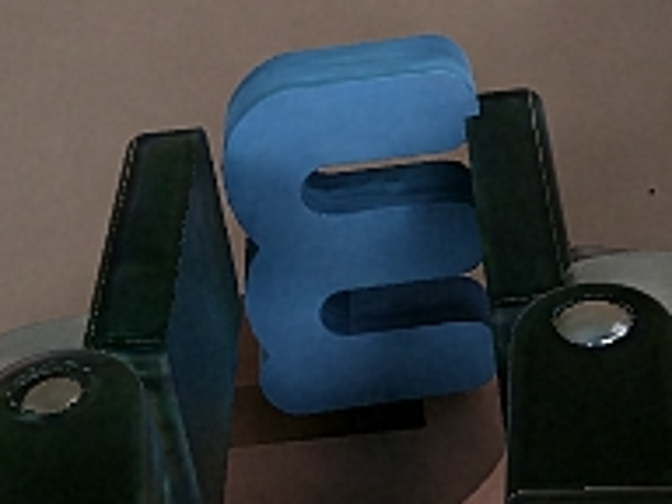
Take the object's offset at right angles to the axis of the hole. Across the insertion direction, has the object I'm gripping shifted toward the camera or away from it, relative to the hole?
It has shifted away from the camera.
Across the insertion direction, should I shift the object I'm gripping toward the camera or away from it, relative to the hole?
I should shift it toward the camera.
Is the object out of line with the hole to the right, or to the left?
right
